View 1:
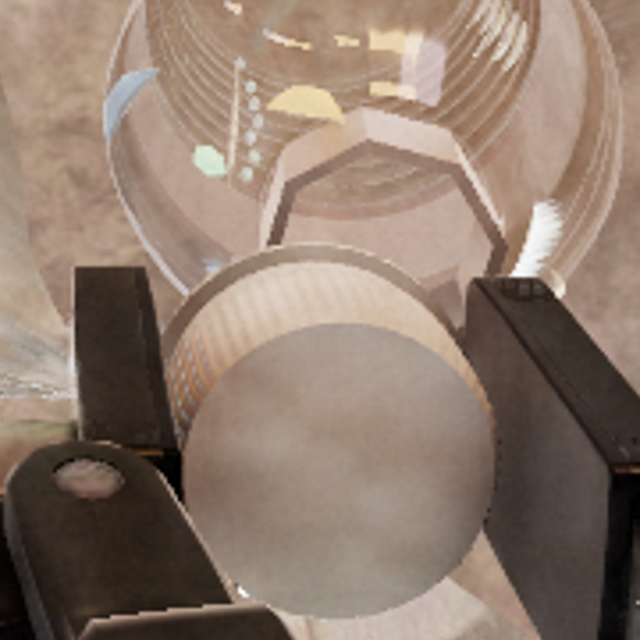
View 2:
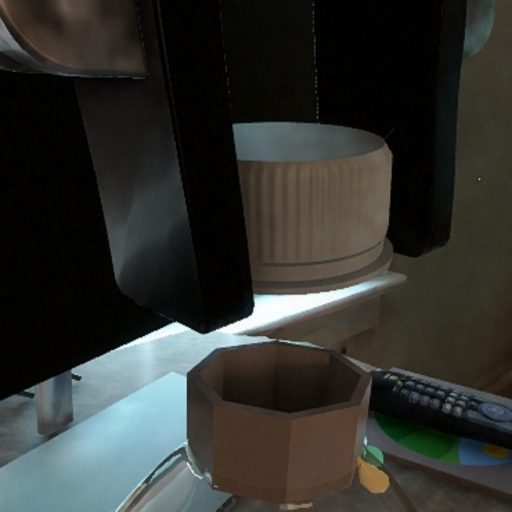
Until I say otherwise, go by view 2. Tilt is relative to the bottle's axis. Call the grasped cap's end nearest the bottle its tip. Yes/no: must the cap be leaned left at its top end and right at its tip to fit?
no
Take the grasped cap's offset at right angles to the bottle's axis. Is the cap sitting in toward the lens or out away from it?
out
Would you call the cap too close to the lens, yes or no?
No
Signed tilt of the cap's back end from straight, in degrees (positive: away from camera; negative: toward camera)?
-8°
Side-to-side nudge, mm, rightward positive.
0.7 mm
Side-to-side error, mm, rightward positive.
-0.7 mm
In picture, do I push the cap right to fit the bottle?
Yes
